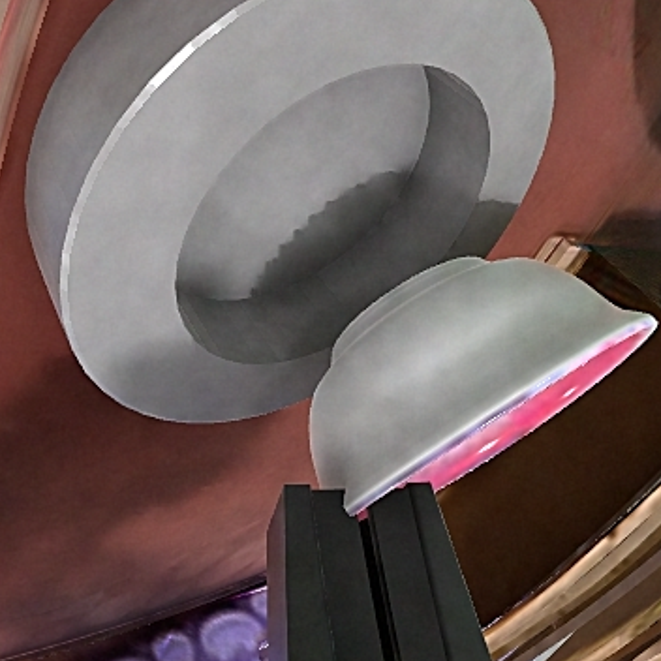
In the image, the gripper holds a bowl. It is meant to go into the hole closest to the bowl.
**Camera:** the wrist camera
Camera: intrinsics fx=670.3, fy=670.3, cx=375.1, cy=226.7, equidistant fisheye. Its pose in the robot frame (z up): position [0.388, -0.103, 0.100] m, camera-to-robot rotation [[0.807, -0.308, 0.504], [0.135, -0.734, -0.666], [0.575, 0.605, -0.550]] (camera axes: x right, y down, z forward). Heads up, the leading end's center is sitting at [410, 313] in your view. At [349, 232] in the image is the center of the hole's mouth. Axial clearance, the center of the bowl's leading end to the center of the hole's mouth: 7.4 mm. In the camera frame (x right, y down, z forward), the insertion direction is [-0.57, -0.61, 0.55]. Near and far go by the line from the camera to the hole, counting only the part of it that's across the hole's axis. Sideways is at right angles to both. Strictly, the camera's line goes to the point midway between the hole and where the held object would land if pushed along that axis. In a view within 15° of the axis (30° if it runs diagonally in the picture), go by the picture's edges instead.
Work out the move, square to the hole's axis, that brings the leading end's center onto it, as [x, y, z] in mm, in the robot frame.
[-15.6, 26.3, 0.0]

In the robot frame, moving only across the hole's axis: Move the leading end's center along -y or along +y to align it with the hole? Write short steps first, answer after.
Move right ≈ 1.9 mm, along [0.83, 0.56, 0.00]
Move farther from the camera ≈ -30.5 mm, along [0.56, -0.83, 0.00]
y: 1.9 × 0.56 + -30.5 × -0.83 = 26.4 mm
So: +y

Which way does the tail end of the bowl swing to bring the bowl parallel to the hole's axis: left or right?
right

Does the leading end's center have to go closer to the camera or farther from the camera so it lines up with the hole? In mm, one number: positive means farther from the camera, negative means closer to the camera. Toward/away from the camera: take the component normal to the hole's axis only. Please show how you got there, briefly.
Leading end at [410, 313], hole at [349, 232]
Gap along the axis ≈ 7.4 mm
Pushed straight in, it lands at [391, 292]
Its miss has a component of 73.0 px farther from the camera
Scale that way ≈ 2.39 px/mm
Offset = 73.0 / 2.39 = 30.5 mm
So: -30.5

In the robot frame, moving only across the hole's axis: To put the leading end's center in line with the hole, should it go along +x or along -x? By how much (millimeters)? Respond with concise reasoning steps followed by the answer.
Move right ≈ 1.9 mm, along [0.83, 0.56, 0.00]
Move farther from the camera ≈ -30.5 mm, along [0.56, -0.83, 0.00]
x: 1.9 × 0.83 + -30.5 × 0.56 = -15.5 mm
So: -x, 15.5 mm

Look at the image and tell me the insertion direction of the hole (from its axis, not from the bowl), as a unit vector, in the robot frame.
[0.00, 0.00, -1.00]

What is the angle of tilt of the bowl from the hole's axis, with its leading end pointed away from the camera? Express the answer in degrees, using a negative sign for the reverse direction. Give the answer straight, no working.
-8

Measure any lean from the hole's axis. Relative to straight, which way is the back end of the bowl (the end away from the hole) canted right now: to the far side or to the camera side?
Far side

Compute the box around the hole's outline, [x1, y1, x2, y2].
[175, 64, 489, 364]

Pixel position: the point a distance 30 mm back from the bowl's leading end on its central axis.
[482, 422]

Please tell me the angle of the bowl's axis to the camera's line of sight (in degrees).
73 degrees

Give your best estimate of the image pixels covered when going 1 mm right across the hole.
5.1

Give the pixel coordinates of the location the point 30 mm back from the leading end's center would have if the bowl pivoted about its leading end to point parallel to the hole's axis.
[495, 407]
